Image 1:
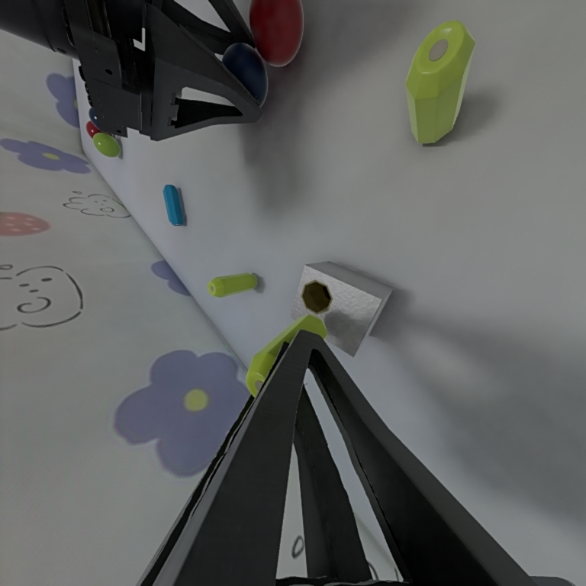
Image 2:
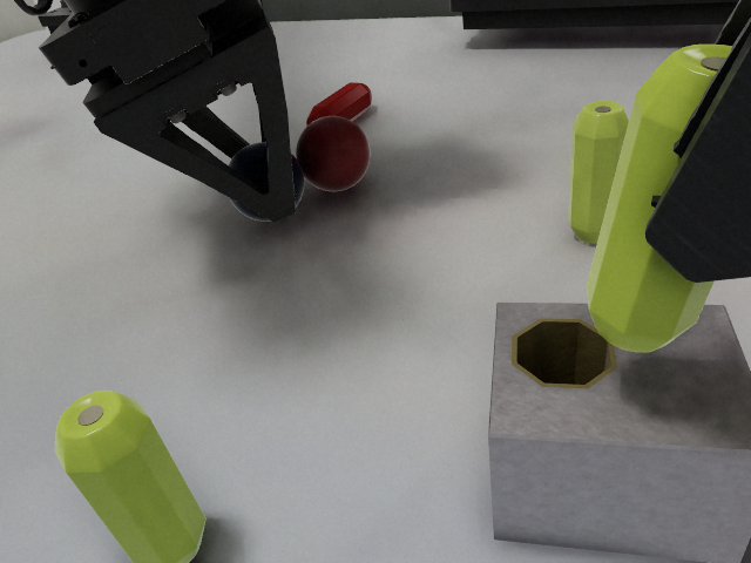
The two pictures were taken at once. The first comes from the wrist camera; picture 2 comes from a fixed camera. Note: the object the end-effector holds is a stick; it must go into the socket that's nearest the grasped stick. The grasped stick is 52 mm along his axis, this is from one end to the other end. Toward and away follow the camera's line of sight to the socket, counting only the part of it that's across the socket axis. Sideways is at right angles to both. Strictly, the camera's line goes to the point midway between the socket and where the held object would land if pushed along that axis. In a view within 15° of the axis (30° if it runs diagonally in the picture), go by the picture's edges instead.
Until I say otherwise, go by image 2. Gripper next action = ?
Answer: Tilt the stick's rear end 8 degrees left, pivoting on its leading end. Shift the stick 12.8 mm left and 7.9 mm away from the camera. Then slide it straight in.
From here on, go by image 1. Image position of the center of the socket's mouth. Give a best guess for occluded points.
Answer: [316, 297]
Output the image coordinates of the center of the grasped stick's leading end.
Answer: [315, 325]
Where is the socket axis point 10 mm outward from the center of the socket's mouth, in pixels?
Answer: [308, 300]
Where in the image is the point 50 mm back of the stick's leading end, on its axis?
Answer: [263, 384]
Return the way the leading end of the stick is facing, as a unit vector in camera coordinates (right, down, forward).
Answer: [0.48, -0.28, 0.83]
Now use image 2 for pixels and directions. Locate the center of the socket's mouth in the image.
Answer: [562, 351]
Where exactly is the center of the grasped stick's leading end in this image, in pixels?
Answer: [630, 329]
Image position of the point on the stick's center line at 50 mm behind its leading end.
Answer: [717, 74]
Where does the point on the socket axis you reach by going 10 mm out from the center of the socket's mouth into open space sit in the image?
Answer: [564, 317]
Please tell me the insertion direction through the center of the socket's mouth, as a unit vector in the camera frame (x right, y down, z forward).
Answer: [0.15, 0.79, 0.59]
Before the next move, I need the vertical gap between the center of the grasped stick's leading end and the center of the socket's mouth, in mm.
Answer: 15.5 mm
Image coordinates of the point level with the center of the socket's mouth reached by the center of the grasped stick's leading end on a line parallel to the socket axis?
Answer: [622, 384]
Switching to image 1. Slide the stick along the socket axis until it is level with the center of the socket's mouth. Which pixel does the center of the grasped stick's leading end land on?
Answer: [326, 317]
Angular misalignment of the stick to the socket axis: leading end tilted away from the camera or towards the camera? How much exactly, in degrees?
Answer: Away, 3 degrees
